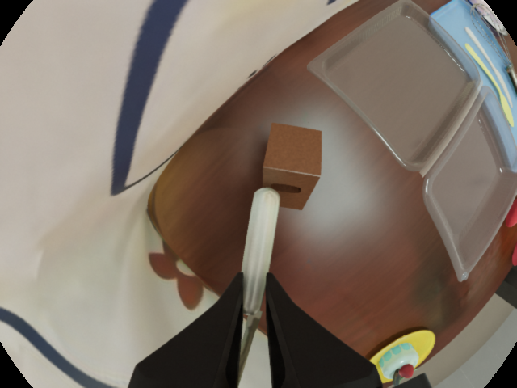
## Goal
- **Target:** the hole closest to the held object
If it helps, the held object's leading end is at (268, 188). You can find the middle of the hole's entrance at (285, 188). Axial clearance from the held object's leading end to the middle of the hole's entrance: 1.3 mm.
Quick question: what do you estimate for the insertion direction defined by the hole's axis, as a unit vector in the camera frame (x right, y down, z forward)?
[0.18, -0.90, 0.40]

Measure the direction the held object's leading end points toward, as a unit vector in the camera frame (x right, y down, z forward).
[0.16, -0.81, 0.57]

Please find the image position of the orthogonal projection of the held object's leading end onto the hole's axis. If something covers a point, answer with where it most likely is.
(285, 190)

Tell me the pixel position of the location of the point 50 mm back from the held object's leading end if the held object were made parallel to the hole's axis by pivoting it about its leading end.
(254, 263)

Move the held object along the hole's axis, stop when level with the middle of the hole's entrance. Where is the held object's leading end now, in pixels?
(268, 187)

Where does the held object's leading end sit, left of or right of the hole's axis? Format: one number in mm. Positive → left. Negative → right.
11

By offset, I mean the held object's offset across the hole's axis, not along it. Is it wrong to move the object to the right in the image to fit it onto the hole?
No

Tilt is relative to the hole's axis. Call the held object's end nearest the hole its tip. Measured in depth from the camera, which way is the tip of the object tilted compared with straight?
Away from the camera

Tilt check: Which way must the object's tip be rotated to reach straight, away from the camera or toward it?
The tip must be rotated 11° toward the camera.
